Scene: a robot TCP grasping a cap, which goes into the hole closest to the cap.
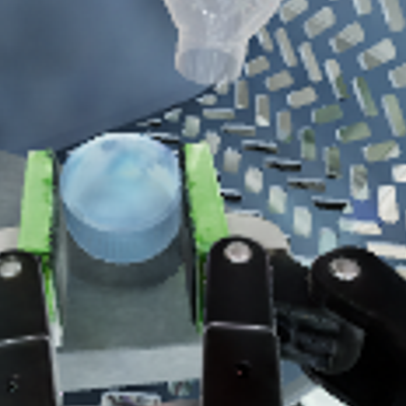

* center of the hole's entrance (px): (122, 241)
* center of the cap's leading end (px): (124, 216)
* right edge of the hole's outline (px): (186, 244)
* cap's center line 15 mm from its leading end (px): (122, 182)
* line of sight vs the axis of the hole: 43°
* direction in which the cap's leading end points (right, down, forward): [0.02, 0.62, 0.79]
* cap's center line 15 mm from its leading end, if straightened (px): (126, 173)
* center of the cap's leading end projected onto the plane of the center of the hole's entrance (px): (122, 242)
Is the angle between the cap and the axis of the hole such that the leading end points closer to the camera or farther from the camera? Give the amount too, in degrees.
farther, 12°
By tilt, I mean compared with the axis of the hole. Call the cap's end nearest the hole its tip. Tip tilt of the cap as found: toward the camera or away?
As found, the tip is tilted 12° away from the camera.
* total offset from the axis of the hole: 0.02 cm
